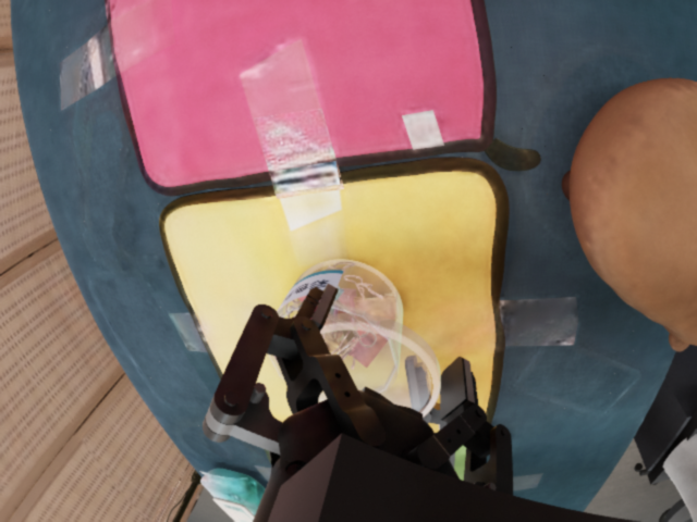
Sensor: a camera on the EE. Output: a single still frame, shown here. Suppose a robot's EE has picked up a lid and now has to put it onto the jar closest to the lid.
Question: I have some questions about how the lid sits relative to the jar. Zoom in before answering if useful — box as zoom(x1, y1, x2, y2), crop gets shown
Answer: zoom(150, 172, 500, 522)
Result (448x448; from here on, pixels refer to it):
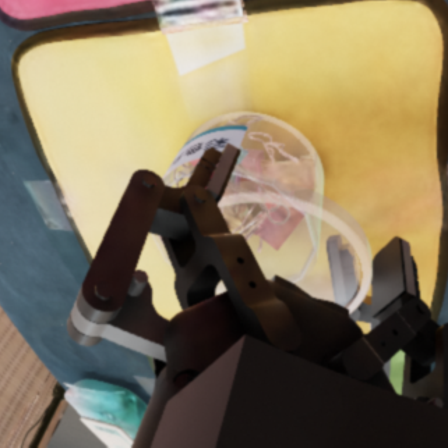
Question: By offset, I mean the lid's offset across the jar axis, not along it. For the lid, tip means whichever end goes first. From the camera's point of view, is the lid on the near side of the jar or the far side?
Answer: The near side.
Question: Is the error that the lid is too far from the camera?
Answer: No
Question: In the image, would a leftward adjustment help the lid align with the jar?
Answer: Yes
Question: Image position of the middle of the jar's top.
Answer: (229, 241)
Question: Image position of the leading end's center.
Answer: (271, 261)
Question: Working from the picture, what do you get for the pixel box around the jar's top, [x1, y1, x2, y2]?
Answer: [149, 170, 315, 296]
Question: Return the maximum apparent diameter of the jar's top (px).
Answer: 170 px
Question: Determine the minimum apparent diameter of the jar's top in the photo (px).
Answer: 120 px
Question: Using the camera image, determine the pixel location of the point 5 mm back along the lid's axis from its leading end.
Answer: (269, 268)
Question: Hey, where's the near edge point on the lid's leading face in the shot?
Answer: (295, 184)
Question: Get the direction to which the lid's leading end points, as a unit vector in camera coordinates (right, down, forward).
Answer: [0.18, -0.44, 0.88]
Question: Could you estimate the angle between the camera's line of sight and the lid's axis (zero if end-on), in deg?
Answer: 46°
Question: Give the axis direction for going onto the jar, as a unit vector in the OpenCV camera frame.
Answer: [0.18, -0.44, 0.88]
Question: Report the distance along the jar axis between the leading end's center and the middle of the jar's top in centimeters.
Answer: 1.3 cm
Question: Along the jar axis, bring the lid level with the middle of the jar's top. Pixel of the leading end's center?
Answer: (274, 244)
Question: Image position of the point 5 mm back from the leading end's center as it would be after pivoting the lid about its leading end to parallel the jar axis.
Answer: (269, 268)
